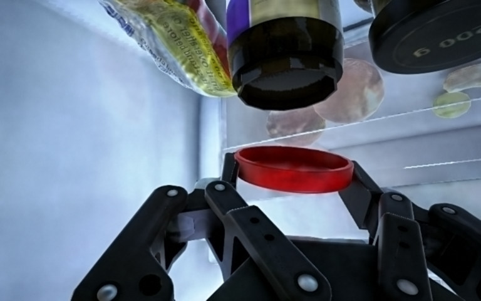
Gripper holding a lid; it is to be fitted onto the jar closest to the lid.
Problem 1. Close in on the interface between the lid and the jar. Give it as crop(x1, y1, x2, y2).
crop(230, 40, 410, 220)
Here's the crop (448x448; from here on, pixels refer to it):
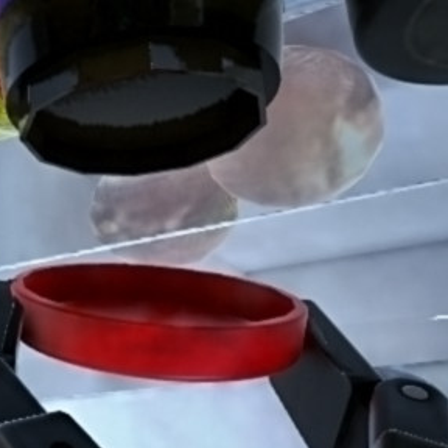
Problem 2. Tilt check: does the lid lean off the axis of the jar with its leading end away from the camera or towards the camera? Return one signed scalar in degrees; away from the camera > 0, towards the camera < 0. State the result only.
-24
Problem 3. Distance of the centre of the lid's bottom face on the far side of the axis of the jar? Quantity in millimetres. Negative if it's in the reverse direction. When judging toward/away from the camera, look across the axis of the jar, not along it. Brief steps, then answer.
Leading end at (154,288), jar at (141,131)
Gap along the axis ≈ 37.8 mm
Pushed straight on, it lands at (143,130)
Its miss has a component of 0.5 px towards the camera
Scale that way ≈ 1.8 px/mm
Offset = 0.5 / 1.8 = 0.3 mm
Answer: -0.3
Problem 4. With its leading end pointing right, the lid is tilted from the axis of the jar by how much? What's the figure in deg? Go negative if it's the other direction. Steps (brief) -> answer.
Leading end at (154,288)
10 mm back along its center line: (150,332)
If it were straight, that would be at (157,333)
The difference has a component of 7.2 px left
At about 4.58 px/mm, that's 7.2 / 4.58 = 1.6 mm
Its back end leans asin(1.6 / 10) = 9° that way, so its leading end points right
Answer: 9
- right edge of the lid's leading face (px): (305,301)
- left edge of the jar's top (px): (21,144)
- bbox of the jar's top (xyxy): [21, 69, 267, 176]
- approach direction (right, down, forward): [-0.03, -0.97, 0.24]
